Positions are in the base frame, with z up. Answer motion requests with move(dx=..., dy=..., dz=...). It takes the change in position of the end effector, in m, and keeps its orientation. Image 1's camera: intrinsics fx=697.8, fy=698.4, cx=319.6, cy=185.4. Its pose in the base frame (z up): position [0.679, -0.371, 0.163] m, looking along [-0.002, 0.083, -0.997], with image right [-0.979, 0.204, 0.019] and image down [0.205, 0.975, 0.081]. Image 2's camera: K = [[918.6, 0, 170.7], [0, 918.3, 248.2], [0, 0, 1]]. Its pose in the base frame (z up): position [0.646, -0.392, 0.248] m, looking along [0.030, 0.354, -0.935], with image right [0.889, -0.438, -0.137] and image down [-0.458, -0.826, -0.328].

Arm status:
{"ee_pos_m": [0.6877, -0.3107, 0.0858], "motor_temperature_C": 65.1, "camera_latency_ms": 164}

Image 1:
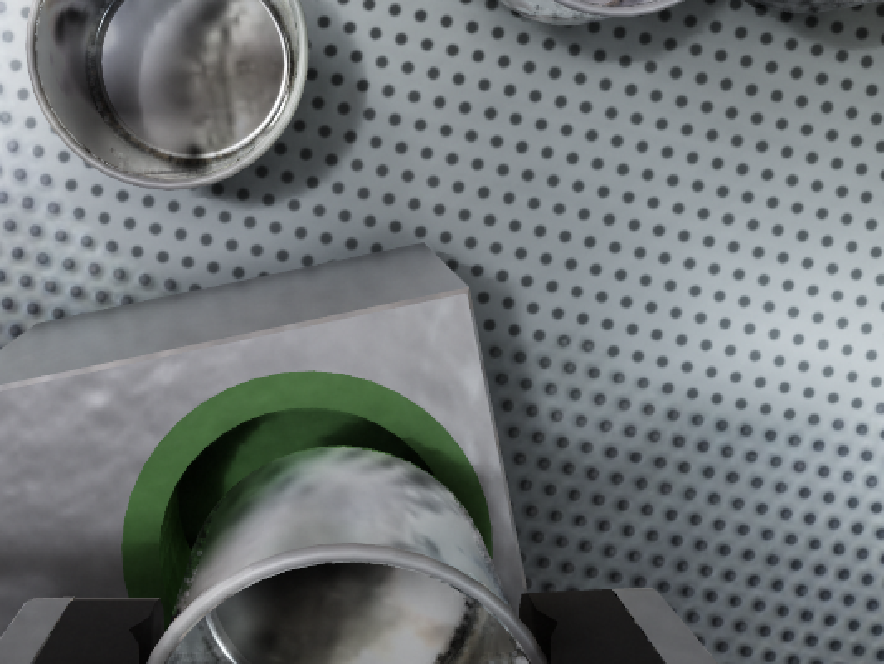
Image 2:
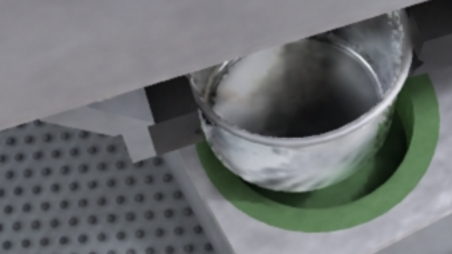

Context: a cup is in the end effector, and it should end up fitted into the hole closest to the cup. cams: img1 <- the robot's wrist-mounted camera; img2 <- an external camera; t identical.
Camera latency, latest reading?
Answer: 164 ms
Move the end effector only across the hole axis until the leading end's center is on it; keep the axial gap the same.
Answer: move(dx=0.0039, dy=-0.0009, dz=0.0000)
